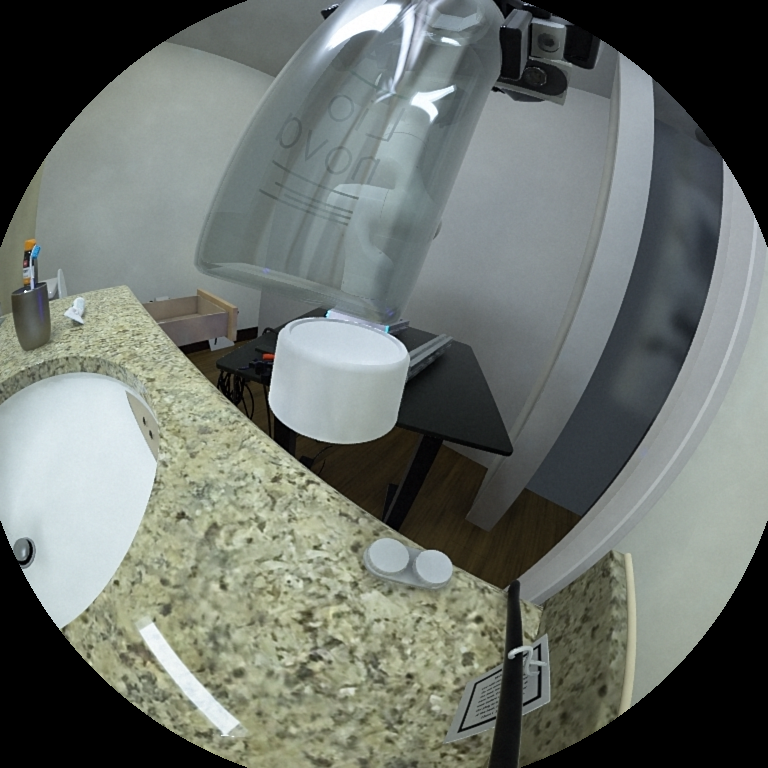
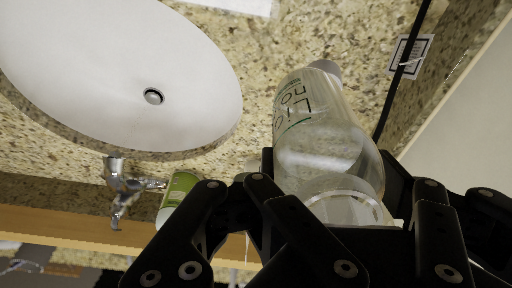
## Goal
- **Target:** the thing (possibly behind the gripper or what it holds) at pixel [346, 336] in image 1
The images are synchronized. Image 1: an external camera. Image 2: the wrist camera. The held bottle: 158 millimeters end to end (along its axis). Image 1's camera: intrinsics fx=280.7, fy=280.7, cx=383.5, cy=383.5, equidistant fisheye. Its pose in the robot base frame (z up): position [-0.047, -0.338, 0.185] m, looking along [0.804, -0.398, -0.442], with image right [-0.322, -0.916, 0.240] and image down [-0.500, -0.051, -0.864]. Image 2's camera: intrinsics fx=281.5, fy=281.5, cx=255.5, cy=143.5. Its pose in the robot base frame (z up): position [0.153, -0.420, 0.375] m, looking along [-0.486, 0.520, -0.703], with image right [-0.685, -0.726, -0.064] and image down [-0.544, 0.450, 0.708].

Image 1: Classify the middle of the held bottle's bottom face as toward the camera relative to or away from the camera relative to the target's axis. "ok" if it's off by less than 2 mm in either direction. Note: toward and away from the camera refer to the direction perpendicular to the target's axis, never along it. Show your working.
Image 1: leading end at (294, 294), target at (346, 336)
Image 2: leading end at (305, 97), target at (323, 89)
Let g be the gap along the axis, d the offset away from image 1's camera, and s the offset to the right in image 1
s ≈ -14.9 mm
In image 1 it looks 8.0 mm out along the axis: 0.95 g + 0.32 d + 0.04 s = 8.0
In image 2 it looks 3.8 mm out along the axis: 0.57 g - 0.79 d - 0.22 s = 3.8
Solving: g = 7.5 mm, d = 4.7 mm
Answer: Away
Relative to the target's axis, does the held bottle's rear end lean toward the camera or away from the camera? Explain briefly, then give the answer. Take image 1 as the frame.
If it were straight, the held bottle would be seen about 78° from end-on
It's seen about 88° from end-on
Its rear end leans 88 - 78 = 10° away from the camera, so its leading end points toward the camera
Answer: Away
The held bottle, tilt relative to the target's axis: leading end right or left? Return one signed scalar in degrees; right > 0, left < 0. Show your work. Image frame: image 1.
Leading end at (294, 294)
50 mm back along its center line: (362, 133)
If it were straight, that would be at (340, 111)
The difference has a component of 26.0 px right
At about 3.82 px/mm, that's 26.0 / 3.82 = 6.8 mm
Its rear end leans asin(6.8 / 50) = 8° that way, so its leading end points left
Answer: -8
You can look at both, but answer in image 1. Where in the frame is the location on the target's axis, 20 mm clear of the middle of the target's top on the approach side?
(364, 258)
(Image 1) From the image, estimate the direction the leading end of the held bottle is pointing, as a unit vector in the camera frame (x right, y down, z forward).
[-0.33, 0.91, 0.24]
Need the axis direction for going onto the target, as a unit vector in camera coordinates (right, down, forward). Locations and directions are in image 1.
[-0.24, 0.86, 0.44]
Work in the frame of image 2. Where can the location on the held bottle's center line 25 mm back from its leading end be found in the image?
(308, 109)
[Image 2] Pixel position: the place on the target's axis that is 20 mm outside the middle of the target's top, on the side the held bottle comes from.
(325, 102)
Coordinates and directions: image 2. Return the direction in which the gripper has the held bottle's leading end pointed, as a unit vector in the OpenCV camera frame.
[0.05, -0.53, 0.85]
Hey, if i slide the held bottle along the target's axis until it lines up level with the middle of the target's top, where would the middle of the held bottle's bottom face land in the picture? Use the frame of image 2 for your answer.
(305, 92)
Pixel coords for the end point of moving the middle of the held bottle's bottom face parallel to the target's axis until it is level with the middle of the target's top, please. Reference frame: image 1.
(291, 322)
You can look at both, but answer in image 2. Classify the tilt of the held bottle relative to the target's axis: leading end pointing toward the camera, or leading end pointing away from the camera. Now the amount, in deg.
13 degrees away
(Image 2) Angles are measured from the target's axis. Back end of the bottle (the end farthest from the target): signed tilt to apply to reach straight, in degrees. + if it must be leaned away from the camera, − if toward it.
13°
